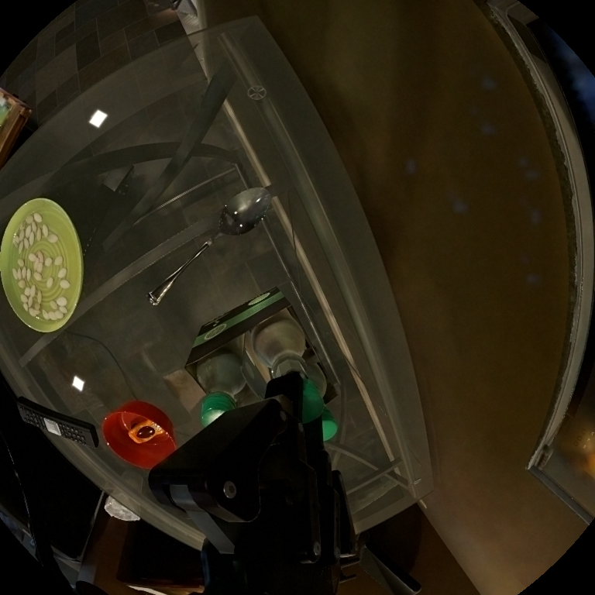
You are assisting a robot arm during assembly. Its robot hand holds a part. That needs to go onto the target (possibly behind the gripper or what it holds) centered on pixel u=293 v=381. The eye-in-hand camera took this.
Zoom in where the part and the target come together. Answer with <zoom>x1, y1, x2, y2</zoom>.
<zoom>250, 340, 350, 440</zoom>
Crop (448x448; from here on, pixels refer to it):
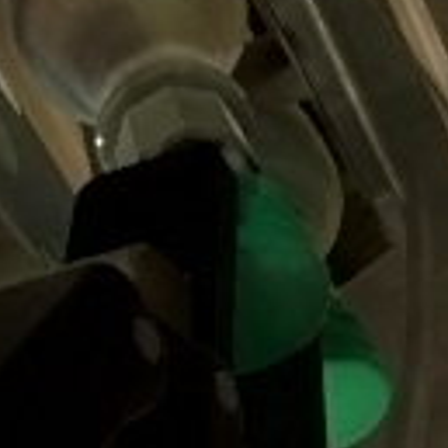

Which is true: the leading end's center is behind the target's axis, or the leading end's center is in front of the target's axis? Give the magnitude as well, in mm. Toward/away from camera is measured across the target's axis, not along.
behind, 5 mm

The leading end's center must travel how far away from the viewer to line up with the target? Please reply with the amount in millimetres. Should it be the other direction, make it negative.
-5

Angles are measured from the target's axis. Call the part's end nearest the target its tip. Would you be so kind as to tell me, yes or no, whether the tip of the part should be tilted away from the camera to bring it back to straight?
Yes

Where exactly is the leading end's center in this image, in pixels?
[217, 239]

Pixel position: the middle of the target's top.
[195, 185]

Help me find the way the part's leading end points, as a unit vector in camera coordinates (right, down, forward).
[-0.22, -0.30, 0.93]

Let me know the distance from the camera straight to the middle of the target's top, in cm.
17.4 cm

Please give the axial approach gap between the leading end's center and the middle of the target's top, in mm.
8 mm

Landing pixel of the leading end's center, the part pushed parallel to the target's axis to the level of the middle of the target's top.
[205, 209]
